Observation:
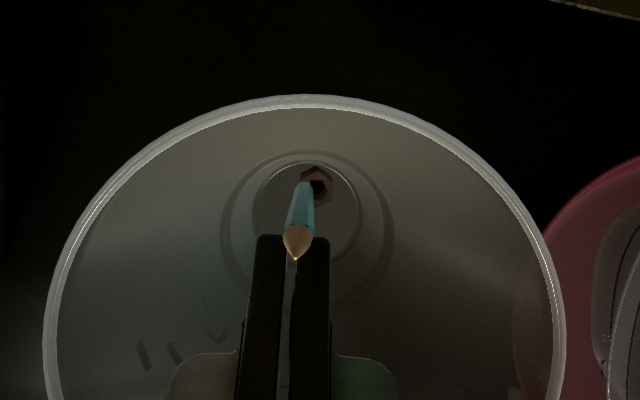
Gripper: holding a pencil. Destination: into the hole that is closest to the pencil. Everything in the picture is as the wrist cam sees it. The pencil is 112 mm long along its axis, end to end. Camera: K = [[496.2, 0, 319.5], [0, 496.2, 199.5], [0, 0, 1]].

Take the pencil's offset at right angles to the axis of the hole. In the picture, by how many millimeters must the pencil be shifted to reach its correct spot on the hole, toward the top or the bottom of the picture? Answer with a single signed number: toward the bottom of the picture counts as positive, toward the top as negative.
+3.4 mm
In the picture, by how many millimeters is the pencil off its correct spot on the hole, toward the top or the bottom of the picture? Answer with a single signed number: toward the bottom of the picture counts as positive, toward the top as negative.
-3.4 mm
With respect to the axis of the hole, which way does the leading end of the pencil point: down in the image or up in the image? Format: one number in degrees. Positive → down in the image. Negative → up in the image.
-1.4
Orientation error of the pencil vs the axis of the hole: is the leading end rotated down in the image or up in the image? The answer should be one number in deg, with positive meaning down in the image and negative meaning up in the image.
-1.4
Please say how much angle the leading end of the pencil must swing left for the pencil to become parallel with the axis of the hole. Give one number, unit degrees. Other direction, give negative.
0.1
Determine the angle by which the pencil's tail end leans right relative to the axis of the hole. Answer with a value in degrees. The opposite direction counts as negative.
-0.1
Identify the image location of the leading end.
[304, 189]
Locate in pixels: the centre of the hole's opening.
[316, 190]
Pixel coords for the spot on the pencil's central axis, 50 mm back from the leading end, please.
[303, 212]
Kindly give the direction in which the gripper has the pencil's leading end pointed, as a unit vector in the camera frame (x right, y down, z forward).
[-0.03, -0.16, 0.99]
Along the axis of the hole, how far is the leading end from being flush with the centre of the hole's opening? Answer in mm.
Can't tell exactly from nearly end-on: probably 12 to 36 mm. A side view would help.
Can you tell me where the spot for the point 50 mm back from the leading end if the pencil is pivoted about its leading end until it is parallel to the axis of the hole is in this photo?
[303, 208]
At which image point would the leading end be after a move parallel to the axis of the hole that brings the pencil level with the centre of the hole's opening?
[304, 182]
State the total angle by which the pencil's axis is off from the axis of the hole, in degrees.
1.4°
